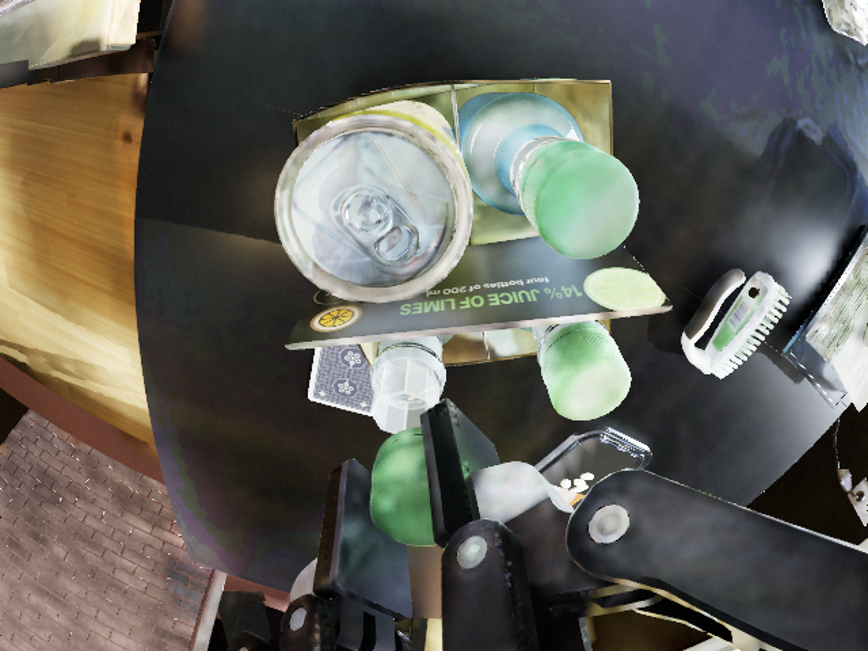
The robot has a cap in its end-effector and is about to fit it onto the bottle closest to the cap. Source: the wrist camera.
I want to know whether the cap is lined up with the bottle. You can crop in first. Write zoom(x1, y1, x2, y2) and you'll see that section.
zoom(320, 340, 580, 600)
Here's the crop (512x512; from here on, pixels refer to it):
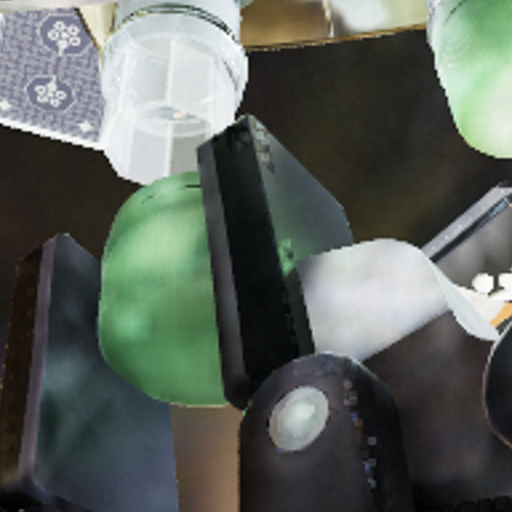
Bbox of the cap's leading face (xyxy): [109, 169, 295, 310]
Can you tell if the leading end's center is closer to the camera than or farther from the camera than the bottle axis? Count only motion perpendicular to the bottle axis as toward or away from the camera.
Closer
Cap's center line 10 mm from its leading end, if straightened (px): (200, 307)
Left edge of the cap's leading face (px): (109, 240)
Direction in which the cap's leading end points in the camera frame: [-0.04, -0.34, 0.94]
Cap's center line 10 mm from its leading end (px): (204, 296)
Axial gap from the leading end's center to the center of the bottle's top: 19.5 mm
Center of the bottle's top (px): (166, 147)
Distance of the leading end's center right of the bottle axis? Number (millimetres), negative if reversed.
+6.0
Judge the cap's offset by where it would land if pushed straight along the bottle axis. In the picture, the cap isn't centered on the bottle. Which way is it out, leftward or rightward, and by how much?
Rightward, 6.0 mm
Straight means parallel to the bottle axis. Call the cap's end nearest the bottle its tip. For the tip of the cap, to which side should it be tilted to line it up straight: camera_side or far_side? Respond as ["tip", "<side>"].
["tip", "camera_side"]
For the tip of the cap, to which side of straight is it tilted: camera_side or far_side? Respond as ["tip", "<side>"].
["tip", "far_side"]
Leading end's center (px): (202, 244)
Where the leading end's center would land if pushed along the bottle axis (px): (206, 140)
